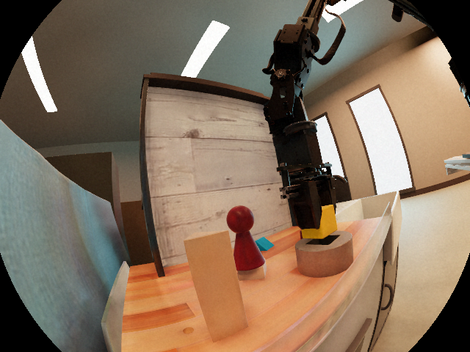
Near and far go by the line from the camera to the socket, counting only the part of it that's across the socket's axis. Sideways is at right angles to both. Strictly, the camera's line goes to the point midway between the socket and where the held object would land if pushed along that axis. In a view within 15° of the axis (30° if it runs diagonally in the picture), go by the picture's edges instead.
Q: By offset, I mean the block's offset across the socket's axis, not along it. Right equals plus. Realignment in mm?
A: 2.5 mm
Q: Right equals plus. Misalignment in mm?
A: -2.5 mm
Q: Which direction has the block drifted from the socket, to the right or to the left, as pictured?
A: It has drifted to the left.
